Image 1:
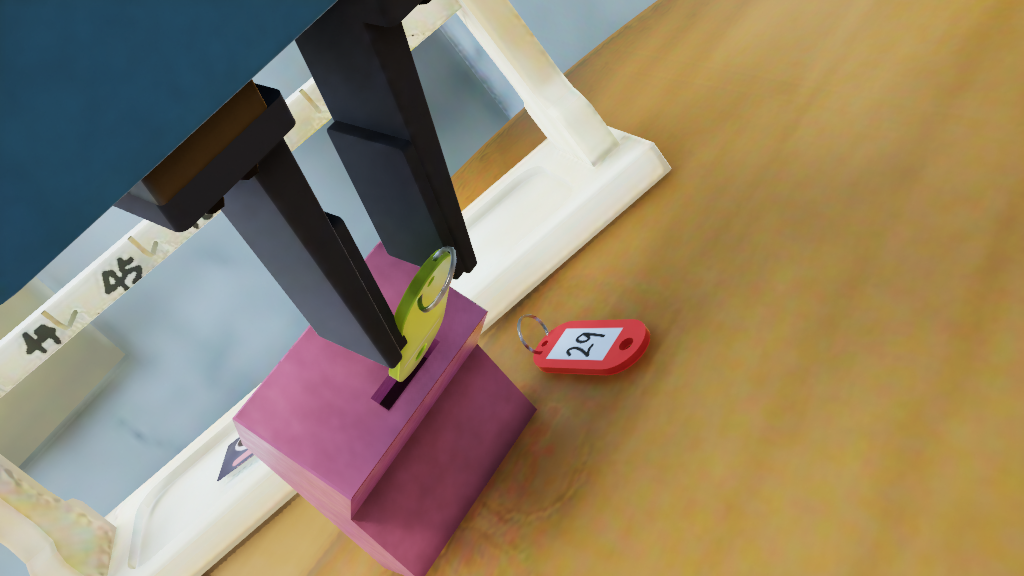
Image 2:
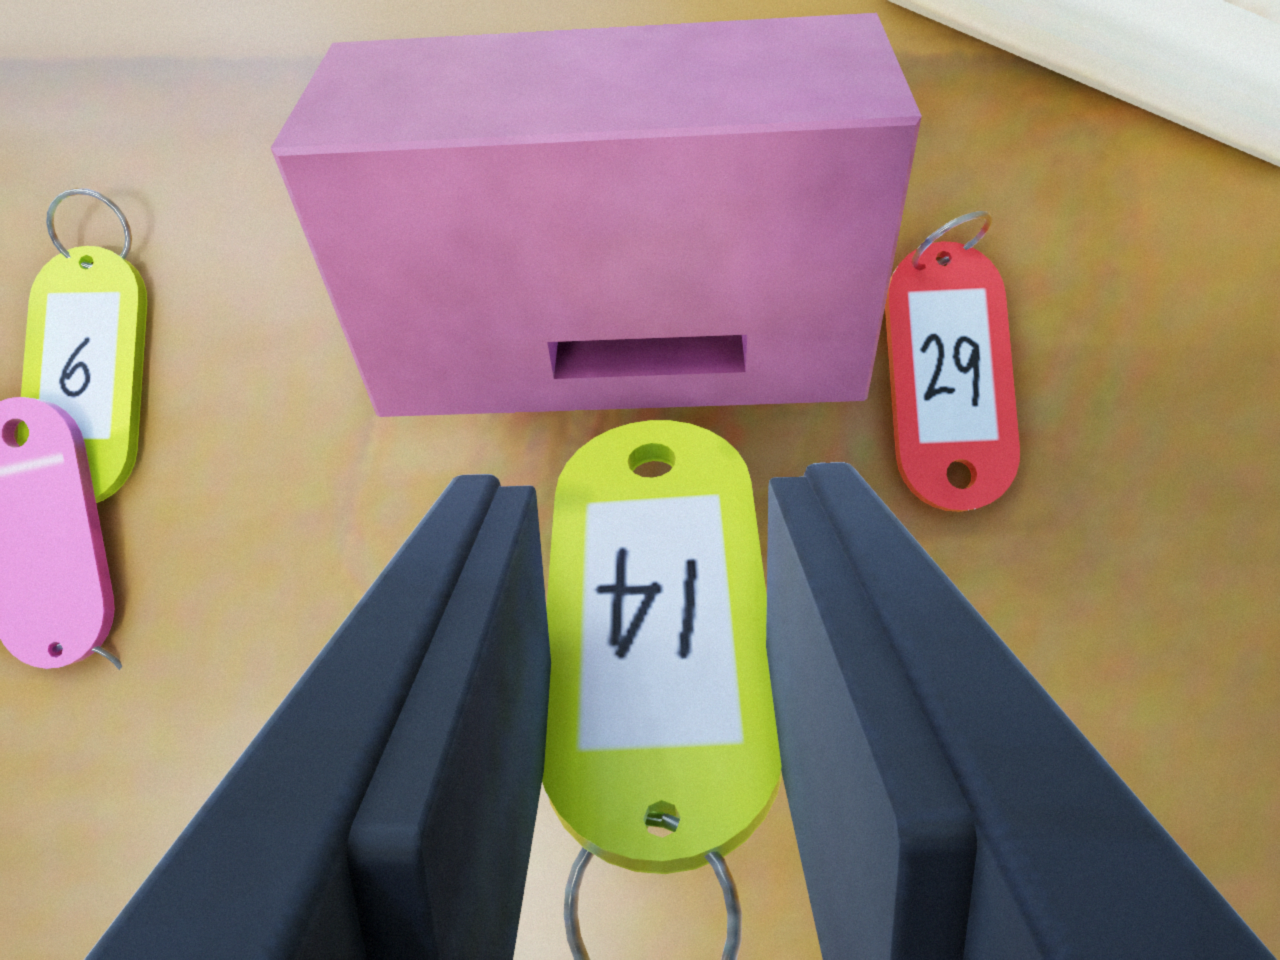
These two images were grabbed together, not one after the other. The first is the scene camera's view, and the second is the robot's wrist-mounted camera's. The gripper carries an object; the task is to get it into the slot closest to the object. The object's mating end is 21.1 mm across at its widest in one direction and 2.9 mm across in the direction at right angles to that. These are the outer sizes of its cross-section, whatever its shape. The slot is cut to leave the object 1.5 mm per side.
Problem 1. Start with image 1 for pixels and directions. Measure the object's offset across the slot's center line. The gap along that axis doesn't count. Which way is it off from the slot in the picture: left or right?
Right
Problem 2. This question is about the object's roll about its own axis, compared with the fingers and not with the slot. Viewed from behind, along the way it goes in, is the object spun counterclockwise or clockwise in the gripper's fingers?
counterclockwise
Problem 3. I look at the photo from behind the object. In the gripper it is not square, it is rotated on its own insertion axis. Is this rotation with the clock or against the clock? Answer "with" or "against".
against
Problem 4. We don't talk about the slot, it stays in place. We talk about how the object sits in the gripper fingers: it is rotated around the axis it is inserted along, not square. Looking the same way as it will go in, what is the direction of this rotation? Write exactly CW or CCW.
CCW
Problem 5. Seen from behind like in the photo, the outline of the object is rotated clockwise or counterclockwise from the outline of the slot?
counterclockwise
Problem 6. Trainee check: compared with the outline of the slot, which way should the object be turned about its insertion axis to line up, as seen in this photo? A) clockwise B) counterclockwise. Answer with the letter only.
A
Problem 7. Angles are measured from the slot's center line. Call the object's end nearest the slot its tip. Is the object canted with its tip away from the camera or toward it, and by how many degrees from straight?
Tip toward the camera, 2.0°
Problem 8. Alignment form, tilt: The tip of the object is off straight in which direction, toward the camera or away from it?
The tip is off straight by 2.0° toward the camera.
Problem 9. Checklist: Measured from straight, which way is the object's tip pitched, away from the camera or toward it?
The tip is pitched 2.0° toward the camera.
